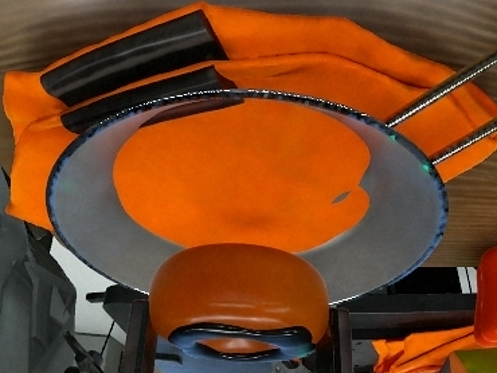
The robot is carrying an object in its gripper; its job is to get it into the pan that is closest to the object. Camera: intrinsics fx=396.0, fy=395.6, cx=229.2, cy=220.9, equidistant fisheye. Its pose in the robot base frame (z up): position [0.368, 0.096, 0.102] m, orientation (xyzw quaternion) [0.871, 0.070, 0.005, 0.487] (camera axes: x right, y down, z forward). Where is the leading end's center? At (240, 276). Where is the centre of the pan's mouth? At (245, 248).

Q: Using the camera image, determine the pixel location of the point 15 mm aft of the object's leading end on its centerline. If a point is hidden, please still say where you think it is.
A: (238, 317)
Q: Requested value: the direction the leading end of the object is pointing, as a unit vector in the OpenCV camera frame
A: [0.05, -0.86, 0.51]
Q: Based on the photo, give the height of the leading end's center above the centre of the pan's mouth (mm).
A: 7
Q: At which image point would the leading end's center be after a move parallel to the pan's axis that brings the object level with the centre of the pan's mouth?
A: (241, 257)
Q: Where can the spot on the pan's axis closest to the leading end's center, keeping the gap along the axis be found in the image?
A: (244, 268)
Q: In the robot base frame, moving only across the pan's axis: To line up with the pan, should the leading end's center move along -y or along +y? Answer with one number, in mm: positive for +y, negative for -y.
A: +7
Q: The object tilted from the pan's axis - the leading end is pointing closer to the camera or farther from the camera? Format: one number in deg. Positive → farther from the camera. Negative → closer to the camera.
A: -1
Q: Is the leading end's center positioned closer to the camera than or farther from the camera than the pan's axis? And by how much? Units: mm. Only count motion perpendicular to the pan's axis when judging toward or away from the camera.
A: 7 mm farther
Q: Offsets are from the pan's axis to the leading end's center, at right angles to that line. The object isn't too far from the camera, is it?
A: Yes, it is.
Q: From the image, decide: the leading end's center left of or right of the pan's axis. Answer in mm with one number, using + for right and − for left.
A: -1
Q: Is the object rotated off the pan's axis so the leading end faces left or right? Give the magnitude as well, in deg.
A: 0 degrees
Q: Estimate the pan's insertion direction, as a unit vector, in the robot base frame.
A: [0.00, 0.00, -1.00]
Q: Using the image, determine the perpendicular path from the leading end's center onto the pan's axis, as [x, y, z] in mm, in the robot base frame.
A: [0.3, 6.8, 0.0]
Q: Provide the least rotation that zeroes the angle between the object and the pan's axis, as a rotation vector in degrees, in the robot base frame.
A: [-1, -1, 0]
